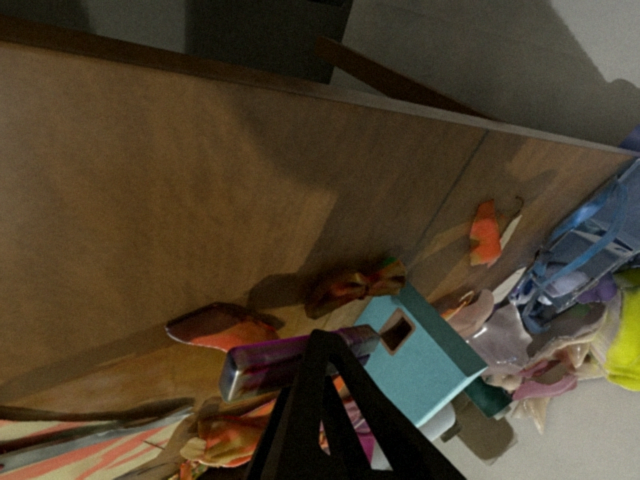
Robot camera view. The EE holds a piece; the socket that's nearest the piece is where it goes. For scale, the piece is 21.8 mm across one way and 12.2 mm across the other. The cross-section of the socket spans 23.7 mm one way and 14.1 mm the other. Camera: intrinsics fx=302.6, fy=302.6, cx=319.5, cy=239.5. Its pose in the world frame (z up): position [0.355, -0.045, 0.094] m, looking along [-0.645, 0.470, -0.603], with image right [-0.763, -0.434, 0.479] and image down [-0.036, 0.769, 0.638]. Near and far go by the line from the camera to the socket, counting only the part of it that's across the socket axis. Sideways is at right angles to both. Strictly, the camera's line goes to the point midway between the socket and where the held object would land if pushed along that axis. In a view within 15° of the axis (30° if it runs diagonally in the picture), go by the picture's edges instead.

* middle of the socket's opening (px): (395, 331)
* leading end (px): (368, 344)
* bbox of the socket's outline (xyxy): [378, 310, 413, 352]
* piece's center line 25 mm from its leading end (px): (335, 351)
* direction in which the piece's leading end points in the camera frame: [0.78, 0.06, 0.62]
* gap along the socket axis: 0.0297 m
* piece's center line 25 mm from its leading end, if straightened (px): (336, 353)
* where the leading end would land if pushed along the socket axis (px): (400, 335)

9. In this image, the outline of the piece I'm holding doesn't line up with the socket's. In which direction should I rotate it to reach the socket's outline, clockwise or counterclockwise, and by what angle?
Clockwise, 11°.

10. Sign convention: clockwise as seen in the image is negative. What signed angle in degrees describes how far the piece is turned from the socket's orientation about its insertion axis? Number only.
11

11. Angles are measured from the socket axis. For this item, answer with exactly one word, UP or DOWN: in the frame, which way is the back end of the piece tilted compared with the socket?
UP

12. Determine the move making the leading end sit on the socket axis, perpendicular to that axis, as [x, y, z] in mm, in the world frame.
[0.0, 1.3, -3.7]

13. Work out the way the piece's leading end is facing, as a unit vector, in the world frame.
[-1.00, 0.00, 0.04]

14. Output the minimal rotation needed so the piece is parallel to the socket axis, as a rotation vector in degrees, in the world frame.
[0, -2, 0]

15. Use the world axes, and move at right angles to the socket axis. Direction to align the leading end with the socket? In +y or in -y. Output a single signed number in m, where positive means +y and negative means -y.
0.0013

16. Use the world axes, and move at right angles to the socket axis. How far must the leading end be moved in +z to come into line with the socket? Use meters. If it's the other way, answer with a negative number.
-0.0037

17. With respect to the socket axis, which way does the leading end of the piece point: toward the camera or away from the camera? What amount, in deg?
toward, 1°

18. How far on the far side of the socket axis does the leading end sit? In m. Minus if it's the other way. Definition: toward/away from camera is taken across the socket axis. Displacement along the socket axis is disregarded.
-0.0027

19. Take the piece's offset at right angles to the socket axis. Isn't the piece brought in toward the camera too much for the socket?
Yes

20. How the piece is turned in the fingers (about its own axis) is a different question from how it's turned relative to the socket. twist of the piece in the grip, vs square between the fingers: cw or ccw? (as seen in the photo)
ccw

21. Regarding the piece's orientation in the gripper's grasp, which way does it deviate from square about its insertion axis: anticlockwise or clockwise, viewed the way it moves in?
Anticlockwise
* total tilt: 2°
